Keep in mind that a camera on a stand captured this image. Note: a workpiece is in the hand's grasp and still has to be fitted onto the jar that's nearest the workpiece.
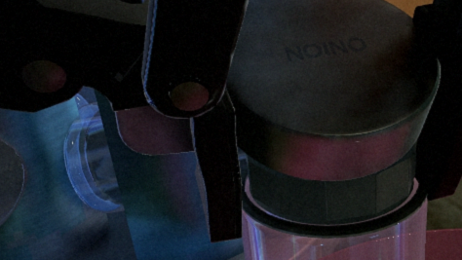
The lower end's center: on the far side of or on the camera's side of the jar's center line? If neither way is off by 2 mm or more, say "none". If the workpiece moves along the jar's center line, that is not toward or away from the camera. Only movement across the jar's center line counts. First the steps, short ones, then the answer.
Lower end at [319, 96], jar at [328, 139]
Gap along the axis ≈ 10.7 mm
Pushed straight on, it lands at [321, 142]
Its miss has a component of 2.4 px towards the camera
Scale that way ≈ 1.94 px/mm
Offset = 2.4 / 1.94 = 1.2 mm
Final answer: none
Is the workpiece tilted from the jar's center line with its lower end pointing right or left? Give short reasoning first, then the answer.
Lower end at [319, 96]
10 mm back along its center line: [324, 60]
If it were straight, that would be at [317, 49]
The difference has a component of 7.2 px right
At about 5.09 px/mm, that's 7.2 / 5.09 = 1.4 mm
Its rear end leans asin(1.4 / 10) = 8° that way, so its lower end points left
Final answer: Left
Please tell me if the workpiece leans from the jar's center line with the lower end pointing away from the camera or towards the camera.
Away
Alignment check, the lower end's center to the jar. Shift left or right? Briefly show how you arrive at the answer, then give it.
Lower end at [319, 96], jar at [328, 139]
Gap along the axis ≈ 10.7 mm
Pushed straight on, it lands at [321, 142]
Its miss has a component of 6.9 px left
Scale that way ≈ 4.59 px/mm
Offset = 6.9 / 4.59 = 1.5 mm
Final answer: Right
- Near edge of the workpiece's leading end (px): [314, 181]
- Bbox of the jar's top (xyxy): [244, 108, 415, 181]
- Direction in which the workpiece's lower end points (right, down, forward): [-0.03, 0.62, 0.79]
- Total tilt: 27 degrees
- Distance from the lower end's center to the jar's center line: 1.9 mm
